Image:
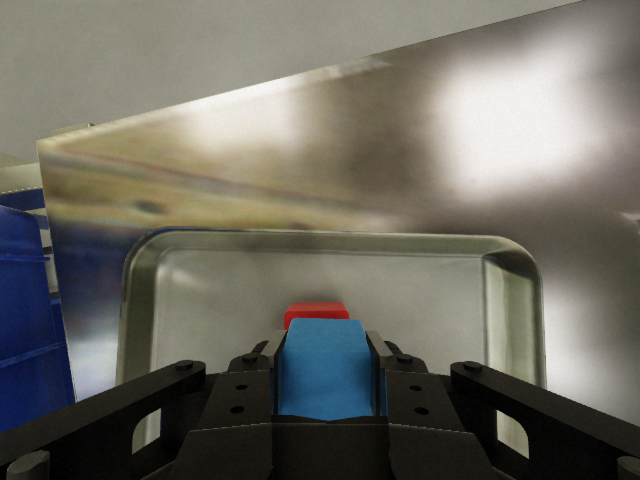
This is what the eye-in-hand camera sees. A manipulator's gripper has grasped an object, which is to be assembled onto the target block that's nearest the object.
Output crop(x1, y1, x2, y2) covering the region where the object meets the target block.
crop(270, 270, 440, 440)
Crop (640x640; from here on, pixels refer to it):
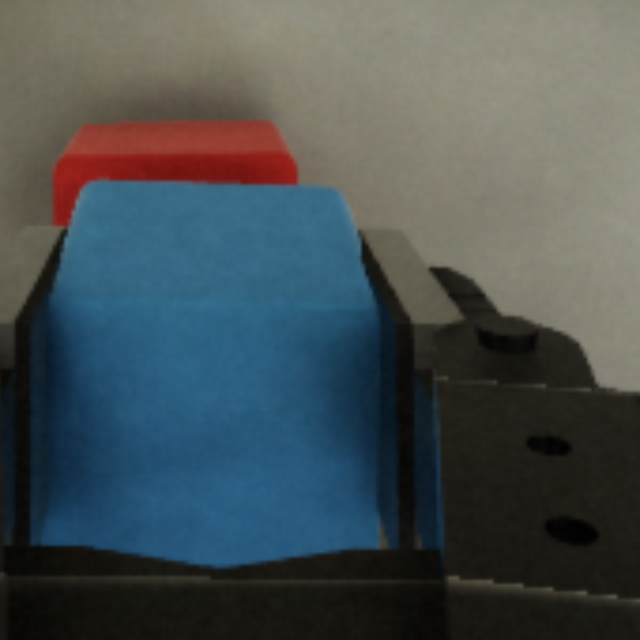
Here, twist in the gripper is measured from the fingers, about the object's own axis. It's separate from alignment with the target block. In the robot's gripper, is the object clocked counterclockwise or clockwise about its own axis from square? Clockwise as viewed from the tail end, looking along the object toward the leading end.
Clockwise
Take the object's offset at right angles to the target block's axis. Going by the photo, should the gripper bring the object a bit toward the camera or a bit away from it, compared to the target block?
A bit away from the camera, 1.6 mm.
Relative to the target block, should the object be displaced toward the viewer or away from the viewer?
Away from the viewer
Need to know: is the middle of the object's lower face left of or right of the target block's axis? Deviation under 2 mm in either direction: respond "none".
Right
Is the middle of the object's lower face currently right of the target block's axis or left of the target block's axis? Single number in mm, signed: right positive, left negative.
4.4
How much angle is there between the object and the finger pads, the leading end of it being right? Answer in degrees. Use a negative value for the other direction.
0.0
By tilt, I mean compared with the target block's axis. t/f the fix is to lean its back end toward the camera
true
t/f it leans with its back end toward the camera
false
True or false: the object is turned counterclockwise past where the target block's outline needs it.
False
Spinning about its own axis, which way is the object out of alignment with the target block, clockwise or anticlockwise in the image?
It's out clockwise.
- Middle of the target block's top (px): [176, 298]
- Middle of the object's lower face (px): [209, 317]
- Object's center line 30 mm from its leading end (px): [210, 462]
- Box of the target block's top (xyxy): [54, 158, 301, 440]
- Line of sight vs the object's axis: 27.7 deg
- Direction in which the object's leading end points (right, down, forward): [0.01, -0.10, 0.99]
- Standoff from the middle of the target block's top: 13.4 mm
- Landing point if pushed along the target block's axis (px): [207, 286]
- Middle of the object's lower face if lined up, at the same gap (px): [175, 330]
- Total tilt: 9.9 deg
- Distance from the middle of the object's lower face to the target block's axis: 4.7 mm
